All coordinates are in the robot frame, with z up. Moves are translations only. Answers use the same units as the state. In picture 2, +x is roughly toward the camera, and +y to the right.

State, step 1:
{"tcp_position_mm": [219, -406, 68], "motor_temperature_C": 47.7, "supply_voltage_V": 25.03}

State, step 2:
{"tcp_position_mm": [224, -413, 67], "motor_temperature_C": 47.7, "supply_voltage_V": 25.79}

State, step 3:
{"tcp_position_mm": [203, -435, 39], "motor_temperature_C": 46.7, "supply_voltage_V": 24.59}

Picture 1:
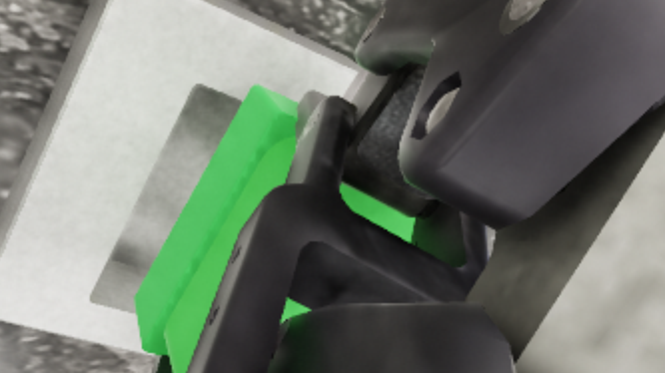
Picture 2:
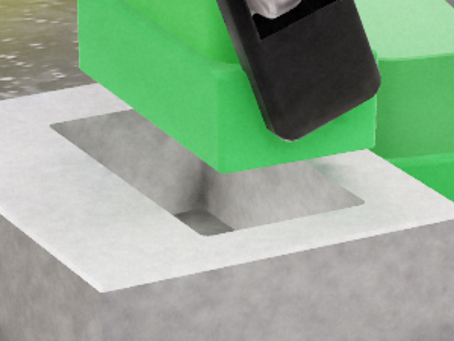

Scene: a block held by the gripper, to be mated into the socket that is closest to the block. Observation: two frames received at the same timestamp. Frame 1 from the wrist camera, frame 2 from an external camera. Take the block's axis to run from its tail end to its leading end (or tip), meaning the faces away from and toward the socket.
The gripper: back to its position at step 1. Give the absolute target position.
[219, -406, 68]

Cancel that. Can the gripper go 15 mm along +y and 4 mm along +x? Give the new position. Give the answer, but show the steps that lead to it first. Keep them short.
Now at [203, -435, 39]
Move by [4, 15, 0]
x: 203 + 4 = 207
y: -435 + 15 = -420
z: 39 + 0 = 39
Answer: [207, -420, 39]

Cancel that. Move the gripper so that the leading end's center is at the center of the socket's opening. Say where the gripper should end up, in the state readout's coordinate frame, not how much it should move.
[213, -439, 32]
